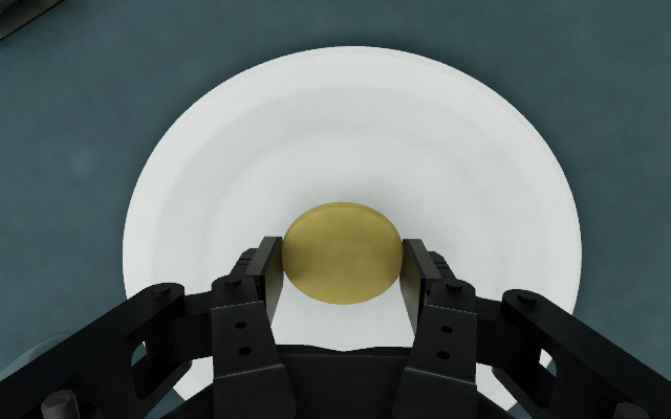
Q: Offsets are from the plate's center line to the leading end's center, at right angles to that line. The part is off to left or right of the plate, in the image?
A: Left

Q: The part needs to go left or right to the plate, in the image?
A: Right

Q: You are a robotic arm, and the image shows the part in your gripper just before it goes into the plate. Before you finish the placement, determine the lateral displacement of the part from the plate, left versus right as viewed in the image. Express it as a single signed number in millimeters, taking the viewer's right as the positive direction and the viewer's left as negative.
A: -3.1 mm

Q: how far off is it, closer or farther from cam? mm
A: closer, 22.7 mm

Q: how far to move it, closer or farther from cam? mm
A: farther, 22.7 mm

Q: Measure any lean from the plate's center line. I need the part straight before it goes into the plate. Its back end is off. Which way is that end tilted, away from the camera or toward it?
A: Away from the camera.
